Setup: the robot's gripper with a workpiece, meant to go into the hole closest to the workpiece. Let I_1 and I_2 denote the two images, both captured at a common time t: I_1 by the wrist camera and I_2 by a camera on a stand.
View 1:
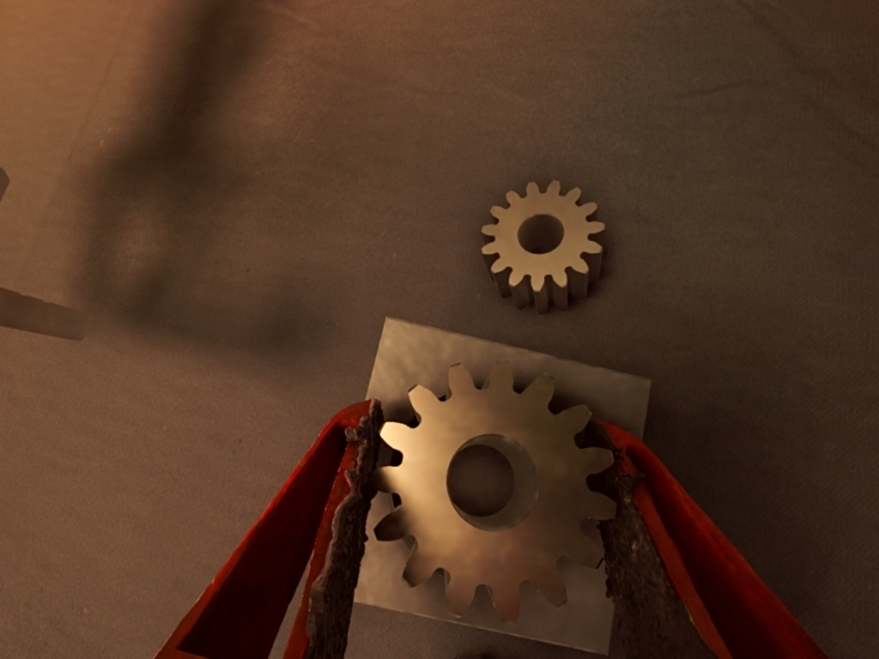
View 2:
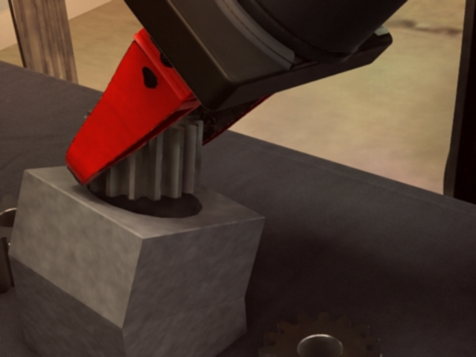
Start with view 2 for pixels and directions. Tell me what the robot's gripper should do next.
Tilt the workpiece's rear end 10 deg right, pivoting on its leading end. Shift the workpiece 1.9 mm right. Then guide it straight in.
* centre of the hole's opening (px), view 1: (482, 482)
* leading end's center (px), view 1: (479, 479)
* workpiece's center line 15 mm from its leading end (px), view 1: (486, 480)
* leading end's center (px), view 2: (141, 183)
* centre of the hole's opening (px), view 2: (144, 194)
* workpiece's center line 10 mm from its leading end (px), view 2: (142, 156)
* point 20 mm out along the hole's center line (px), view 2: (156, 143)
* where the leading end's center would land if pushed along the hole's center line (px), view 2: (139, 193)
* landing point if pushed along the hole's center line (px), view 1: (477, 476)
